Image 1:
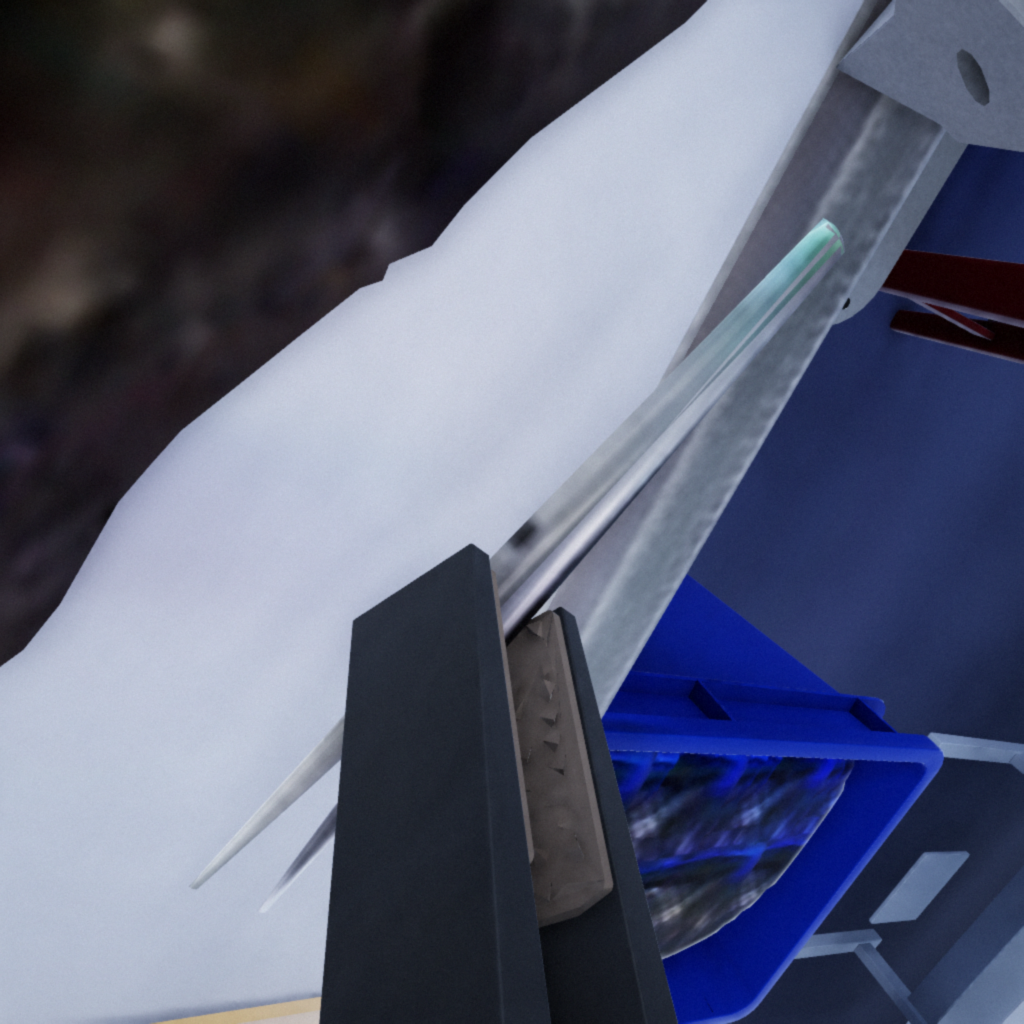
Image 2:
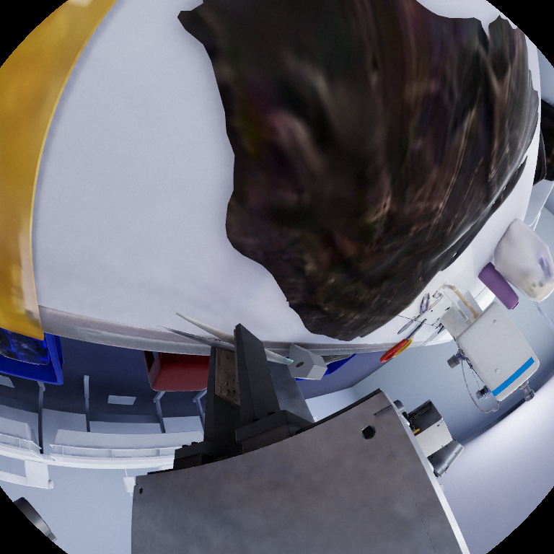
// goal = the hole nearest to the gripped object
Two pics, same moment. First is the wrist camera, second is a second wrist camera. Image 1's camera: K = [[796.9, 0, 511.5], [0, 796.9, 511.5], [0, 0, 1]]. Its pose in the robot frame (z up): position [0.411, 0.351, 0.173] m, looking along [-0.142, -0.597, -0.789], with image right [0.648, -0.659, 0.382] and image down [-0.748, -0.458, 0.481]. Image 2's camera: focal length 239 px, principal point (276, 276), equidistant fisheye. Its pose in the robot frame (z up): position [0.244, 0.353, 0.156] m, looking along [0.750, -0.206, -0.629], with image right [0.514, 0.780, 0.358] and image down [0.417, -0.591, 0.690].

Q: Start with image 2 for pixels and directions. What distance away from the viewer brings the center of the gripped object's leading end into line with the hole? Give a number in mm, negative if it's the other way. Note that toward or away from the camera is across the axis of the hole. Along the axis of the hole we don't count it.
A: 4.8

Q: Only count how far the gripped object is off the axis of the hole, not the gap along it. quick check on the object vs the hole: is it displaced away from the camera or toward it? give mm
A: toward the camera, 4.8 mm

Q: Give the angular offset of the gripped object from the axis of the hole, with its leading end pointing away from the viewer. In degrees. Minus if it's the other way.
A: 2

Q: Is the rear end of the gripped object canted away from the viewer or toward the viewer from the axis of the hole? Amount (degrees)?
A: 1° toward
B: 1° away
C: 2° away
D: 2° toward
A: D

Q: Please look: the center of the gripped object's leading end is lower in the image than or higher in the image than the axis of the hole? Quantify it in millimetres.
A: Lower, 0.5 mm

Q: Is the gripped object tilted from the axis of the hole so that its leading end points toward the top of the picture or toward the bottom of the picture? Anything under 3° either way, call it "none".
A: none
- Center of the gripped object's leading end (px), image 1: (837, 232)
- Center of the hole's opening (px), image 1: (973, 78)
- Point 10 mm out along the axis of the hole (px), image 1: (925, 131)
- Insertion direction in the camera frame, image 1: [0.65, -0.75, -0.14]
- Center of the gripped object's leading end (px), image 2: (290, 362)
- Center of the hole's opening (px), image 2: (300, 364)
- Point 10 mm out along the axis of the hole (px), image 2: (296, 363)
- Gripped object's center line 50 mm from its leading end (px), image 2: (264, 354)
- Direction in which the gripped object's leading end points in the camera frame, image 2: [0.48, 0.43, 0.77]
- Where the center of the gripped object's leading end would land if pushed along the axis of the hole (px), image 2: (303, 365)
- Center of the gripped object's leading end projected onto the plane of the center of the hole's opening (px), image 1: (987, 62)
